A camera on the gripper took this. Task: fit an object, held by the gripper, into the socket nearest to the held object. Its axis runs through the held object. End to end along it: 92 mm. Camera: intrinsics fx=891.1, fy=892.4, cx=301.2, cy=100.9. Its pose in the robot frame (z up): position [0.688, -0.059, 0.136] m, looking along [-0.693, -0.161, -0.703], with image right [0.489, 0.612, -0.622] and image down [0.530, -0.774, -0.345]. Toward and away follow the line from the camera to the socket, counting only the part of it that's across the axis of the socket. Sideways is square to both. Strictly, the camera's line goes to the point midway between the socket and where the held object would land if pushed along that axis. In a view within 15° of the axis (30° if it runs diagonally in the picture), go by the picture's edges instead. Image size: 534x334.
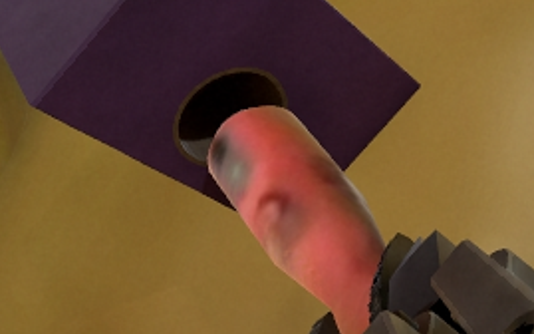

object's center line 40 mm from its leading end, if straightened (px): (341, 254)
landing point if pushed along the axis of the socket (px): (240, 127)

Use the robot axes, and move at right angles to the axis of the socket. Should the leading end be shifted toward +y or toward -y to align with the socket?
+y

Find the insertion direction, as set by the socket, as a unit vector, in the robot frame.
[-1.00, 0.00, 0.00]

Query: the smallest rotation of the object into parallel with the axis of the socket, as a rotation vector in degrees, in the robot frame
[0, 0, 1]
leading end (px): (246, 135)

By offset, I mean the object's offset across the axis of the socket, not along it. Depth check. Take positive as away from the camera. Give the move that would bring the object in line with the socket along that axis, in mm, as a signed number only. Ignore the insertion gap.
-3.7

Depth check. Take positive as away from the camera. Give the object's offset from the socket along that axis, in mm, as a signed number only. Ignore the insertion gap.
+3.7
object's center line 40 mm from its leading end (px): (338, 257)

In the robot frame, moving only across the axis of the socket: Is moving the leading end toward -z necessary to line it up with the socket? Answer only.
no
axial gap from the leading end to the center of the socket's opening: 3.2 mm
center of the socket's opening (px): (232, 118)
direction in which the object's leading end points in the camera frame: [-0.48, -0.55, 0.69]

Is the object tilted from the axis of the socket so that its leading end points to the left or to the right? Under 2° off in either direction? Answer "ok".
ok

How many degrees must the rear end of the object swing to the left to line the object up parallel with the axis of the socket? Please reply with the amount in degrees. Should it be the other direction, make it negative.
-1
